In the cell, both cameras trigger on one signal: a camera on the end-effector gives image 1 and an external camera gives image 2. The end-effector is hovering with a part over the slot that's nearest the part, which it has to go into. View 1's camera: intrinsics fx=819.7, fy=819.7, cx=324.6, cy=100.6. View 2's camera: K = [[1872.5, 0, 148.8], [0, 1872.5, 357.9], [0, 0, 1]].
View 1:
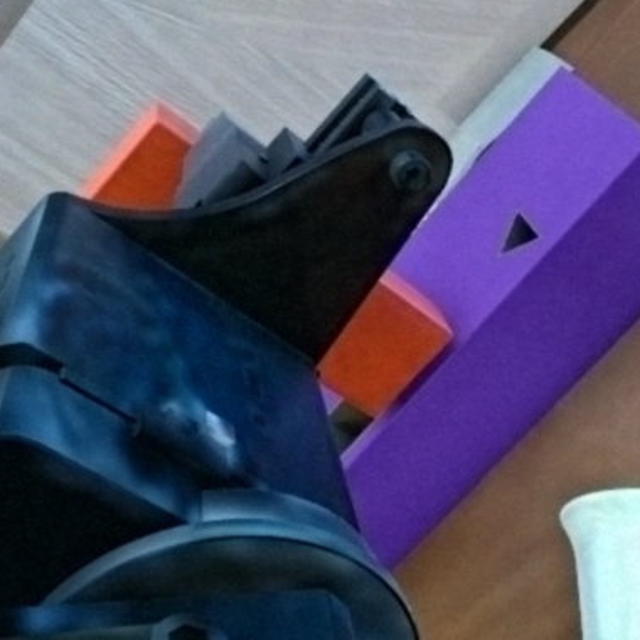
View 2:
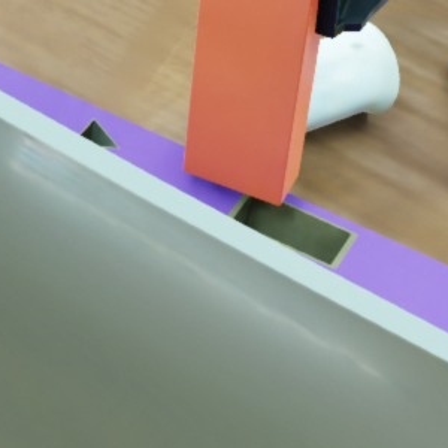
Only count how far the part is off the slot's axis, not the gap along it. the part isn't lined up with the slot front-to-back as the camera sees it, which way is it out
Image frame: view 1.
forward, toward the camera
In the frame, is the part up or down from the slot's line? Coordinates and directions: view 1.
It's up from the line in the frame.
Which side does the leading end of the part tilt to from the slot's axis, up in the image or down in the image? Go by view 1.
Down
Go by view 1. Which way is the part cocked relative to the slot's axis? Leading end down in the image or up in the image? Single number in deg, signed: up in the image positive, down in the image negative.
-5
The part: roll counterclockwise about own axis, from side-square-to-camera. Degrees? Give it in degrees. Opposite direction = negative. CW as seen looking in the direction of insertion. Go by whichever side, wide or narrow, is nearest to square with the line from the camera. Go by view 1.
-20
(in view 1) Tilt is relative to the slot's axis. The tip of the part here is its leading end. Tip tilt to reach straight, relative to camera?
2° away from the camera.
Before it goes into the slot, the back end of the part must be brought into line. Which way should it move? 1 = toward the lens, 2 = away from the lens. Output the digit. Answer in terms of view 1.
1
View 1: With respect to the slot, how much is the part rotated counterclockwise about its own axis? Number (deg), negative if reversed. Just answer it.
3
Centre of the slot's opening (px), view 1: x=364, y=403
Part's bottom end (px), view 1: x=407, y=361
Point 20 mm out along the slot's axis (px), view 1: x=304, y=372
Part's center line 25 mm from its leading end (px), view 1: x=332, y=309
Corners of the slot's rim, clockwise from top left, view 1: x=392, y=345, x=408, y=383, x=334, y=462, x=323, y=421
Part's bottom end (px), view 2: x=240, y=173
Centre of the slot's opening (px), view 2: x=291, y=226
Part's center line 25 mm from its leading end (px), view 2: x=249, y=104
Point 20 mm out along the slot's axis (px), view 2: x=306, y=171
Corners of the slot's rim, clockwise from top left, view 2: x=254, y=189, x=351, y=233, x=330, y=265, x=231, y=220
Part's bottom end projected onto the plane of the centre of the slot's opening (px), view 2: x=237, y=184
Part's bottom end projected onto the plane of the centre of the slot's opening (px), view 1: x=418, y=367
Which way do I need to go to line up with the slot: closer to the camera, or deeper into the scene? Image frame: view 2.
Closer to the camera.
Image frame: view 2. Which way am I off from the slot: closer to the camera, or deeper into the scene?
Deeper into the scene.
